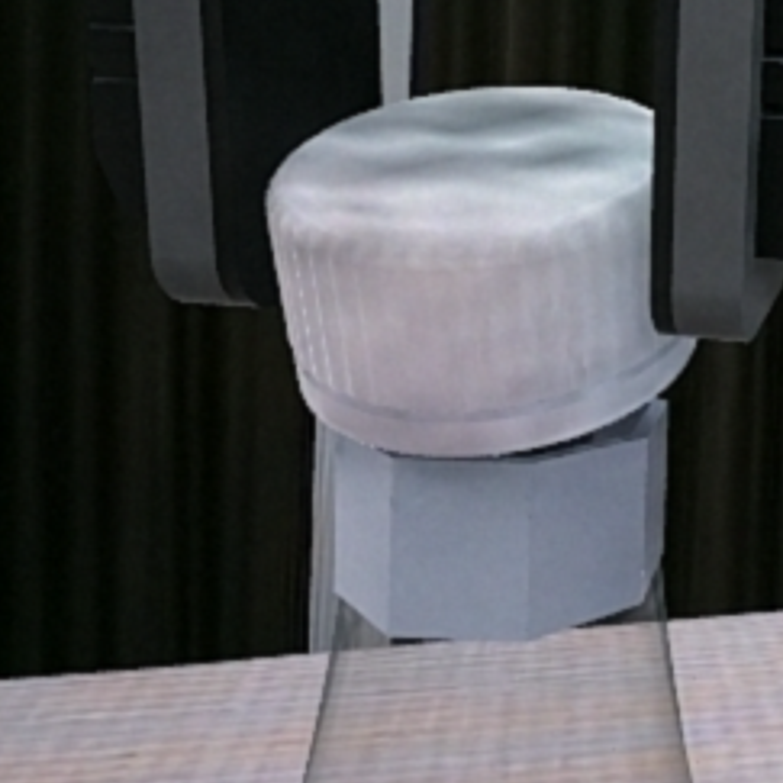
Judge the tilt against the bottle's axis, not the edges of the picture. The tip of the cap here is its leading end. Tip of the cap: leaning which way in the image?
Right
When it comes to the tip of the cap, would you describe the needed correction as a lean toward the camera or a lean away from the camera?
Toward
